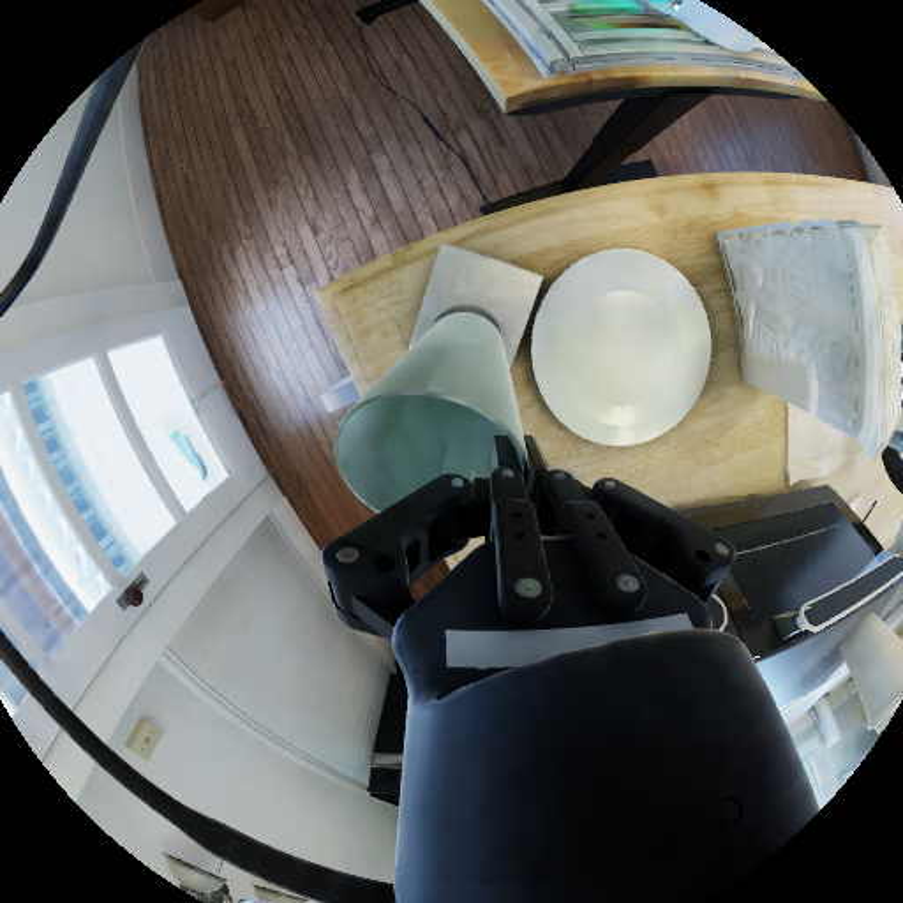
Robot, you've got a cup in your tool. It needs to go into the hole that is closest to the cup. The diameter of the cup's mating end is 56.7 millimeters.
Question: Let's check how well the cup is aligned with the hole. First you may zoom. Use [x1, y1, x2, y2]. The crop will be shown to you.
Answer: [330, 250, 650, 570]
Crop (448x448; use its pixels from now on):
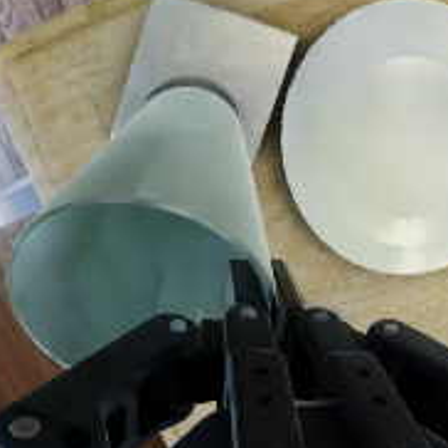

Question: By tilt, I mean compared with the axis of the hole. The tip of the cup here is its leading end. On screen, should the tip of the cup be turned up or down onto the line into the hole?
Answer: down

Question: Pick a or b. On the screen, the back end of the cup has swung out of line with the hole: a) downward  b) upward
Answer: a
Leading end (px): (189, 135)
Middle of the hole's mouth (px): (189, 128)
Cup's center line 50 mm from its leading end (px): (174, 185)
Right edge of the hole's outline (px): (242, 129)
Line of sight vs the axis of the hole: 7 degrees
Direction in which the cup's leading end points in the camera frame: [0.16, -0.67, 0.73]

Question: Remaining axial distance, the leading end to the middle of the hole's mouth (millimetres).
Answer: Unclear when looking along the axis: roughly 7 to 36 mm. A look from the side would help.
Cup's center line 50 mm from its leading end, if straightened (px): (185, 152)
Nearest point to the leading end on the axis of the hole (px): (188, 133)
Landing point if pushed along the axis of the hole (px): (190, 130)
